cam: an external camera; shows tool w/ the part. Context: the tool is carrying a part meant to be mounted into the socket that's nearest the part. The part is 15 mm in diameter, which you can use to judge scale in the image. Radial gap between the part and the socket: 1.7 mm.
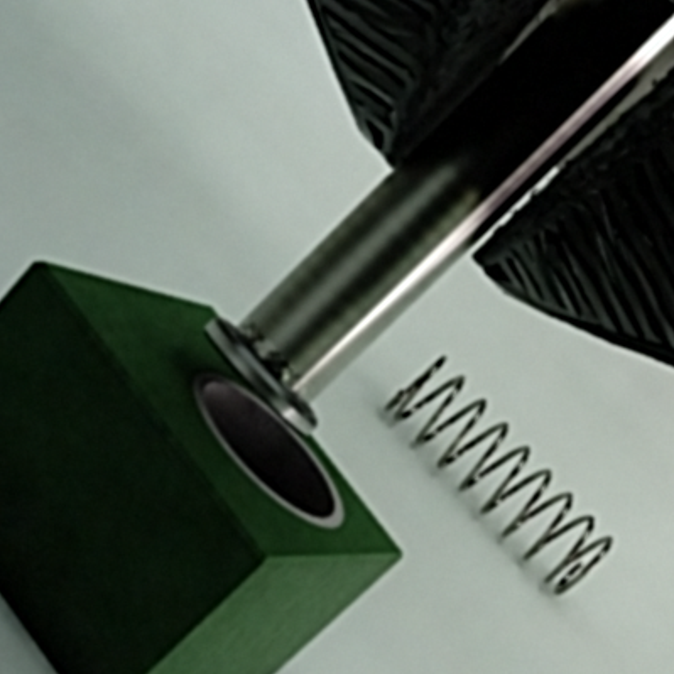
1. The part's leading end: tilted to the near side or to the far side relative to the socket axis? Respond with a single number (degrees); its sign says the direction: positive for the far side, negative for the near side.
-12
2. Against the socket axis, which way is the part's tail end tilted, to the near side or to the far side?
far side
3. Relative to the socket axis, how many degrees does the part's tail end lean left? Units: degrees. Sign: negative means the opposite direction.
-1
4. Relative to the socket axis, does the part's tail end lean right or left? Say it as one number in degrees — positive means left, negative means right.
-1
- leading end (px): x=254, y=383
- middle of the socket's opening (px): x=270, y=449
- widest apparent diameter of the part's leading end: 149 px
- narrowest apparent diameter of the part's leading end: 12 px
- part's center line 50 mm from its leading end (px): x=625, y=19
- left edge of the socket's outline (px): x=206, y=384
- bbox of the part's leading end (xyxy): [202, 329, 305, 438]
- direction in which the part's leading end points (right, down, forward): [-0.73, 0.66, 0.18]
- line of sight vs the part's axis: 85°
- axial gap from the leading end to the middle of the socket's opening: 3.5 mm
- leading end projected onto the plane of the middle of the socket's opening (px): x=231, y=407
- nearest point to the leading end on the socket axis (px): x=293, y=426
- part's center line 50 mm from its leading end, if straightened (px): x=628, y=1
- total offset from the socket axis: 5.9 mm
